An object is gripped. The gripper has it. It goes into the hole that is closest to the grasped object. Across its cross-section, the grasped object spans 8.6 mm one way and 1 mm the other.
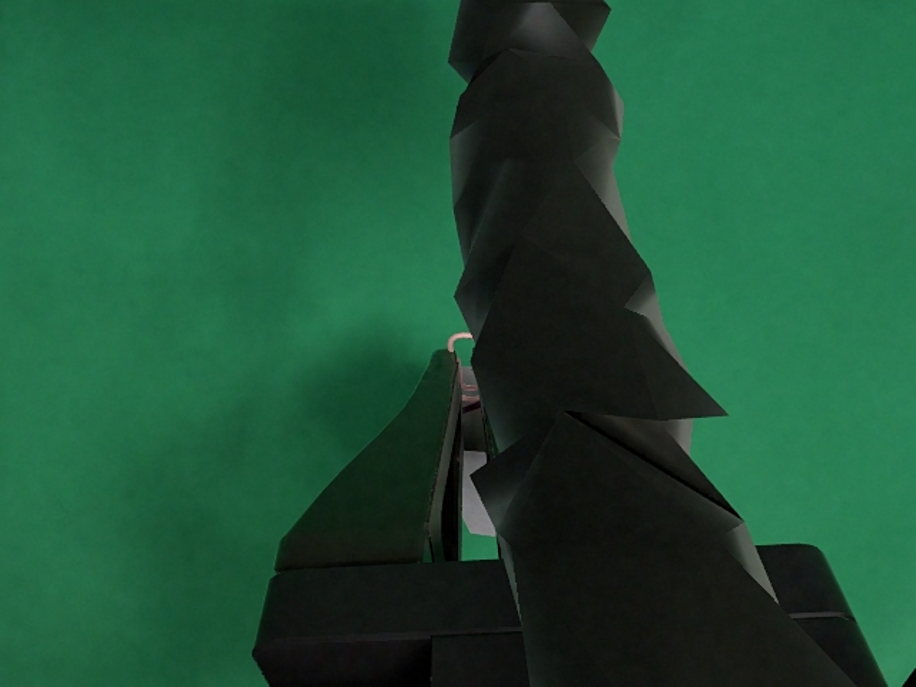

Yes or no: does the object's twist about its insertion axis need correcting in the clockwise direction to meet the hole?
No
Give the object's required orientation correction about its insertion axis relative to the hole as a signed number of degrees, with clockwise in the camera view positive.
-14°
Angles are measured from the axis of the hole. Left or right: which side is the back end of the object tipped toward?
Right
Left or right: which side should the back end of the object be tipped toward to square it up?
Left
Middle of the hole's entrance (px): (474, 406)
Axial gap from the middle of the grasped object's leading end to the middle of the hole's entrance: 0.6 mm
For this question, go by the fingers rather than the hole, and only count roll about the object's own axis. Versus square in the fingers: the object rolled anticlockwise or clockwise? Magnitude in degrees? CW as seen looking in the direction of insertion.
Clockwise, 1°
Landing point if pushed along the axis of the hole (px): (473, 401)
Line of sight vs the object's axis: 31°
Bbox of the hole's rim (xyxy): [456, 397, 493, 414]
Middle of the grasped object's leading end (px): (472, 400)
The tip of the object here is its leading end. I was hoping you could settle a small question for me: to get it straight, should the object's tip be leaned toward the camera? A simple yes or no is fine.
Yes
